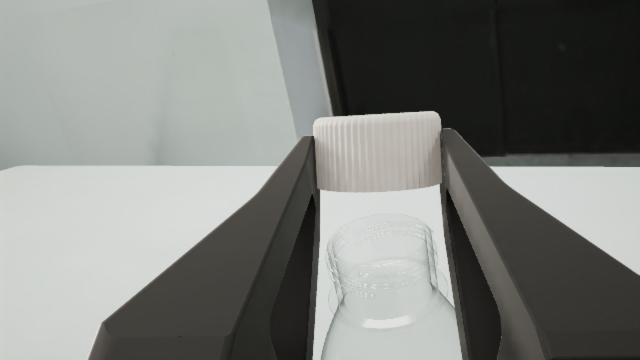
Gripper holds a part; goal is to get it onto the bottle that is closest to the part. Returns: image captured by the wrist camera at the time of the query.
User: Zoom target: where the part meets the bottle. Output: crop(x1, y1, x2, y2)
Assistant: crop(270, 100, 520, 350)
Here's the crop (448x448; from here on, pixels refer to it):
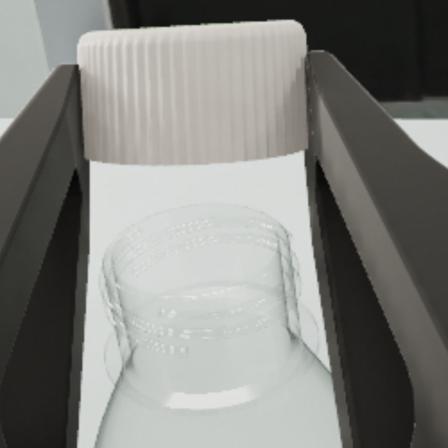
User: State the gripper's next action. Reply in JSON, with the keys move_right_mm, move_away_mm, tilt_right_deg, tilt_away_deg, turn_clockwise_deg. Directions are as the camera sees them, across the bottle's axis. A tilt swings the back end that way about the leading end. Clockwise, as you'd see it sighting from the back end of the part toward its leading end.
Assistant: {"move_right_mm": -2.4, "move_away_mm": 0.4, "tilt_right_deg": -7, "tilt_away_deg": -17, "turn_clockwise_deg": 0}
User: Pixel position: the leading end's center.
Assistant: (195, 149)
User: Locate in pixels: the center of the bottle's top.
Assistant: (194, 247)
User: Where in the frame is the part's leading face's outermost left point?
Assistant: (82, 154)
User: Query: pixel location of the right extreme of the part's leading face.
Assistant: (310, 143)
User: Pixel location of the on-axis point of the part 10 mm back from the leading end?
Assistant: (192, 77)
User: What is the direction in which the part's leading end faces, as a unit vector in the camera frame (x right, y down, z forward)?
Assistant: [0.06, 0.99, 0.12]
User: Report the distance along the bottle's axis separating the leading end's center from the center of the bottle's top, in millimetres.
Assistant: 15.6
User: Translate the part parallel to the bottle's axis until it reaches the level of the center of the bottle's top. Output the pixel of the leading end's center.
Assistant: (210, 245)
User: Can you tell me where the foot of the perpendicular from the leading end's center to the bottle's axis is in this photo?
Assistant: (177, 150)
